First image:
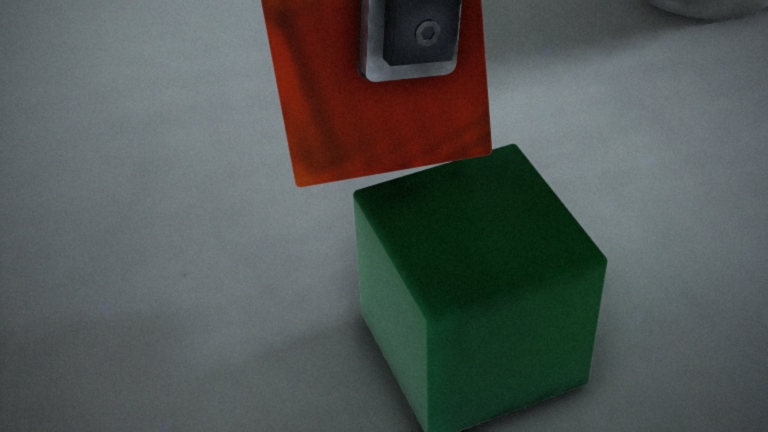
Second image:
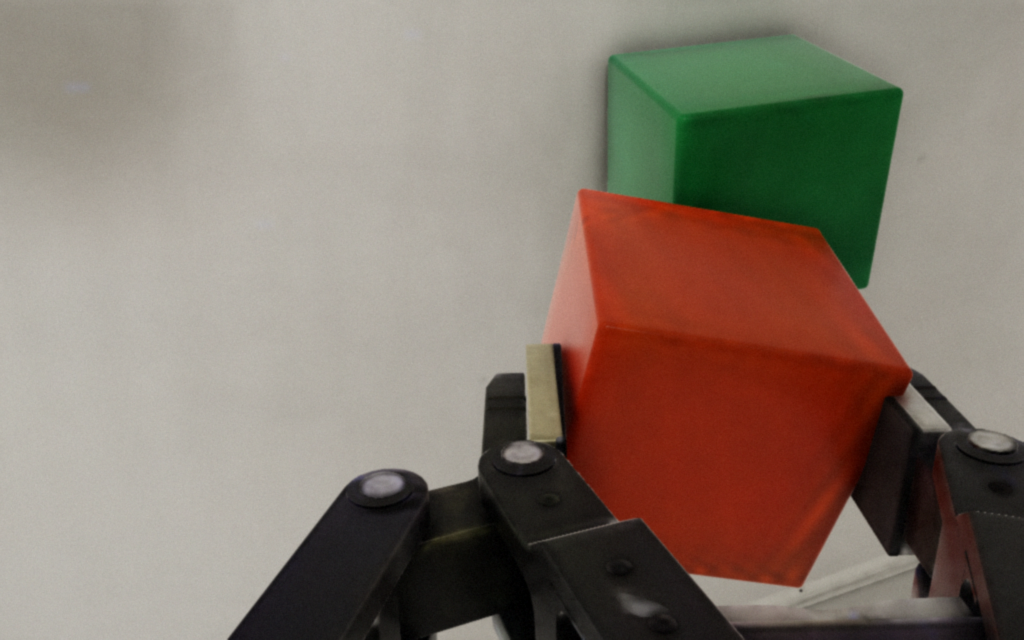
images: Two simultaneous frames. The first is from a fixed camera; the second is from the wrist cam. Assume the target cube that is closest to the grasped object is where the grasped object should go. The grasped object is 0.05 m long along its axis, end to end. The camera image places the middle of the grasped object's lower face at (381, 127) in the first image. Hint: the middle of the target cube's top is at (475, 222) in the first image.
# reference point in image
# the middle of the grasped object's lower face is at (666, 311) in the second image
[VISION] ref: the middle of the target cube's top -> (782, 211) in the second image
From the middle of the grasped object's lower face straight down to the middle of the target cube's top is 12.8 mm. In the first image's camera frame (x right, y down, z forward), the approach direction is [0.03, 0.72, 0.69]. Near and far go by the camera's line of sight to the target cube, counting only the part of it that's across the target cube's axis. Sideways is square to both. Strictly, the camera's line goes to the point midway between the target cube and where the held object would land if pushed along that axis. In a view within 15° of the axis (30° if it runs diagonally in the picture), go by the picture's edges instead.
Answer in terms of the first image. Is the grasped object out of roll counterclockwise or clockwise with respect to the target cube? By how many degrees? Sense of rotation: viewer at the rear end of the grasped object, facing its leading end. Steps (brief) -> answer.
Across its leading end, its midline runs from (289, 143) to (472, 111)
Matched to the target cube, that would run from (293, 153) to (465, 103)
So it's rolled about 13° clockwise
Final answer: Clockwise, 13°

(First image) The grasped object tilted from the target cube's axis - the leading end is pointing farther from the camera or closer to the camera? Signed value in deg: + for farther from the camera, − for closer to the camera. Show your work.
Leading end at (381, 127)
10 mm back along its center line: (377, 93)
If it were straight, that would be at (380, 97)
The difference has a component of 4.3 px farther from the camera
At about 2.36 px/mm, that's 4.3 / 2.36 = 1.8 mm
Its rear end leans asin(1.8 / 10) = 10° that way, so its leading end points closer to the camera
Final answer: -10

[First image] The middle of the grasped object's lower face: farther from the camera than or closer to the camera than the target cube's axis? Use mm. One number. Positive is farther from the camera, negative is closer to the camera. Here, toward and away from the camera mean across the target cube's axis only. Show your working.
The first image: leading end at (381, 127), target cube at (475, 222)
The second image: leading end at (666, 311), target cube at (782, 211)
Let g be the gap along the axis, d the offset away from the first image's camera, and s the offset to the right in the first image
s ≈ -24.2 mm
In the first image it looks 24.3 mm out along the axis: 0.72 g + 0.69 d + 0.04 s = 24.3
In the second image it looks -3.1 mm out along the axis: 0.61 g - 0.75 d - 0.27 s = -3.1
Solving: g = 12.8 mm, d = 23.3 mm
Final answer: 23.3

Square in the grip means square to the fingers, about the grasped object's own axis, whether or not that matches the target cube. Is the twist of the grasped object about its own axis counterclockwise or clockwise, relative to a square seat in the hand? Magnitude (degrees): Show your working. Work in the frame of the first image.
Across its leading end, its midline runs from (289, 143) to (472, 111)
Square in the fingers, that would run from (292, 152) to (466, 103)
So it's rolled about 12° clockwise
Final answer: Clockwise, 12°

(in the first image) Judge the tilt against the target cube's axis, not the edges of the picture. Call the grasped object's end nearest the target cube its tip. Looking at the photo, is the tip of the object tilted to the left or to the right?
To the right.

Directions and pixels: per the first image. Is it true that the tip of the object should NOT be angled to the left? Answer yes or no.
no

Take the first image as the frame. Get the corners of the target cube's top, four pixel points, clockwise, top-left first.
(350, 188), (515, 139), (611, 259), (428, 321)

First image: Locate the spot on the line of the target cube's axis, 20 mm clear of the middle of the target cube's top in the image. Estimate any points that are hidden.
(477, 163)

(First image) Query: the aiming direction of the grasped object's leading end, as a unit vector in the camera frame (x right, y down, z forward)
[0.12, 0.84, 0.54]

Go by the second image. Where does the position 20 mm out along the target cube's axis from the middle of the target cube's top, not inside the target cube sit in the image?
(828, 251)

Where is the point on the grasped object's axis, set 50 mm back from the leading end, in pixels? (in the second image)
(712, 472)

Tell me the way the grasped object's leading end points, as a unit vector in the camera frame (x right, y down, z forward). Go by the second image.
[0.00, -0.53, 0.85]

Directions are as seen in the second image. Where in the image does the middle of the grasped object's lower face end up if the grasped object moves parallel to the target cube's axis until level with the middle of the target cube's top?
(646, 282)

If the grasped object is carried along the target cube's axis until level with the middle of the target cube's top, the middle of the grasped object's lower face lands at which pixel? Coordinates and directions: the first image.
(383, 164)
